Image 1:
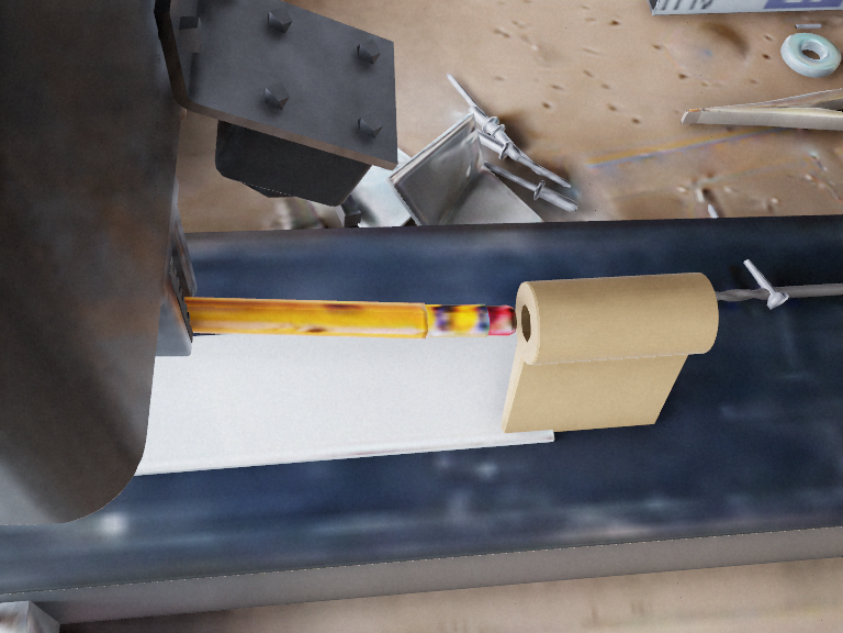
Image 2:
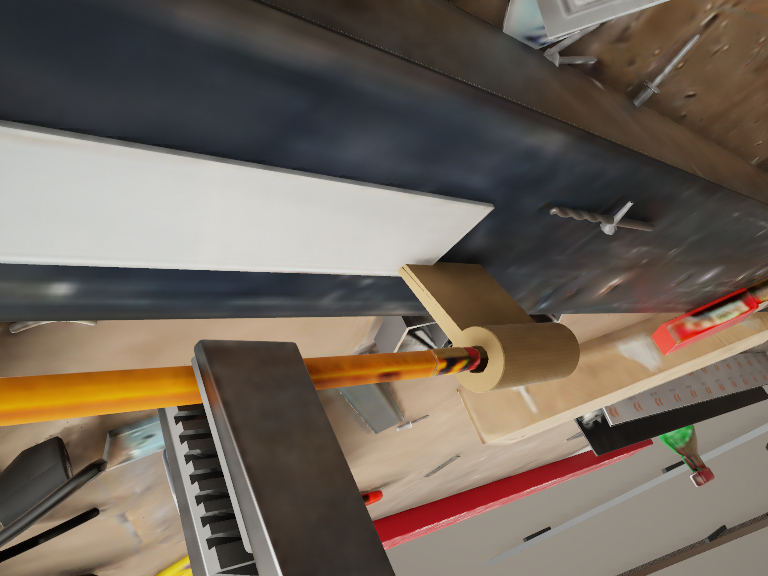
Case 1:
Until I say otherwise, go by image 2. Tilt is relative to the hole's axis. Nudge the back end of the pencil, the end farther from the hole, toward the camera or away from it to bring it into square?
Away from it

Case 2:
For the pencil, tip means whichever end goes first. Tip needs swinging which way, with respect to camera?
Toward the camera.

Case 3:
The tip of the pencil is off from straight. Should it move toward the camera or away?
toward

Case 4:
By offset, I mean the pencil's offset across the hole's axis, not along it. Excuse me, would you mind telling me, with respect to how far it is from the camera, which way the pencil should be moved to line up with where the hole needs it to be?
Farther from the camera
